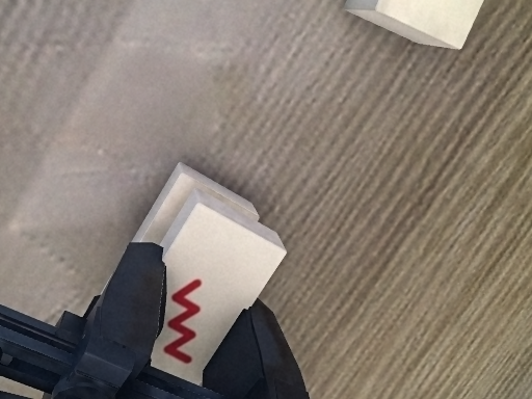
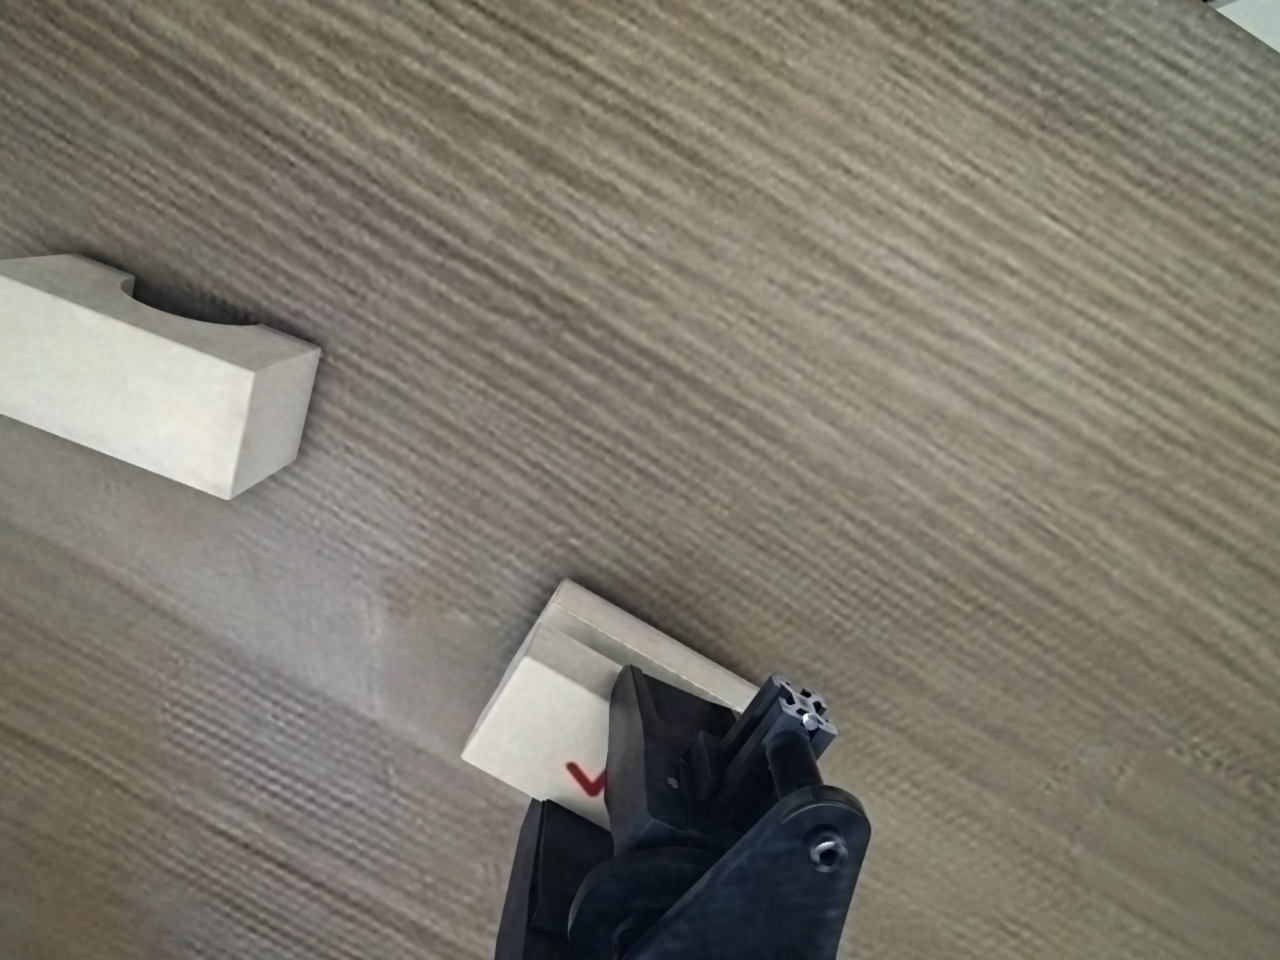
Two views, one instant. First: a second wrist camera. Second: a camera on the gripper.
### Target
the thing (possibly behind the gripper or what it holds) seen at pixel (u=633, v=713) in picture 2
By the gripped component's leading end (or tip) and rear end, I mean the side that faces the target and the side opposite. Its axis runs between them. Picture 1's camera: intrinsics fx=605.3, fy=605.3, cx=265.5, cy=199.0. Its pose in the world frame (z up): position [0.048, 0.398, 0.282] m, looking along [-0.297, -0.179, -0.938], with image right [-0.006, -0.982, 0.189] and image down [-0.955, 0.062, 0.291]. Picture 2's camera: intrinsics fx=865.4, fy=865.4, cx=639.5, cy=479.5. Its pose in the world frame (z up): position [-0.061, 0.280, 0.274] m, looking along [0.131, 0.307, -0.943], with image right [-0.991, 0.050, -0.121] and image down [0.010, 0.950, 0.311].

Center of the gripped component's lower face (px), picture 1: (185, 291)
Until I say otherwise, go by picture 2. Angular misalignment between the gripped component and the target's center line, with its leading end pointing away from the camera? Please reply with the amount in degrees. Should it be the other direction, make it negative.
-1
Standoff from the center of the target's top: 13 mm
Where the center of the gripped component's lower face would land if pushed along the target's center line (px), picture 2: (635, 703)
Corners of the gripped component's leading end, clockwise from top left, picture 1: (194, 186), (278, 232), (177, 386), (93, 349)
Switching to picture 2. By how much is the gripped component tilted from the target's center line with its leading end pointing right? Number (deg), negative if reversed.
-1
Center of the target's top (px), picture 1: (174, 273)
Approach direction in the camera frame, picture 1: [-0.19, -0.29, 0.94]
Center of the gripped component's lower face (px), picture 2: (628, 735)
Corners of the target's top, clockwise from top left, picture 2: (550, 599), (780, 731), (711, 820), (491, 696)
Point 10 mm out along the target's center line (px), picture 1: (176, 286)
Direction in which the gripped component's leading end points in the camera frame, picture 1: [-0.17, -0.30, 0.94]
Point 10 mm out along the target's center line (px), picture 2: (627, 739)
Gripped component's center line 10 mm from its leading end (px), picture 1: (187, 306)
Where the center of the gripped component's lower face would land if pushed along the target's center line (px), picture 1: (183, 274)
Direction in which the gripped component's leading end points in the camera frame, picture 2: [0.11, -0.33, 0.94]
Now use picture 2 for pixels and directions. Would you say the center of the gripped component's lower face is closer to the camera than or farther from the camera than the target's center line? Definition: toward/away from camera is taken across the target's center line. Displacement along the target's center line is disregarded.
Closer
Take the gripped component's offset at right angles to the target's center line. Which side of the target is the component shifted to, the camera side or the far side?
The camera side, 3 mm.
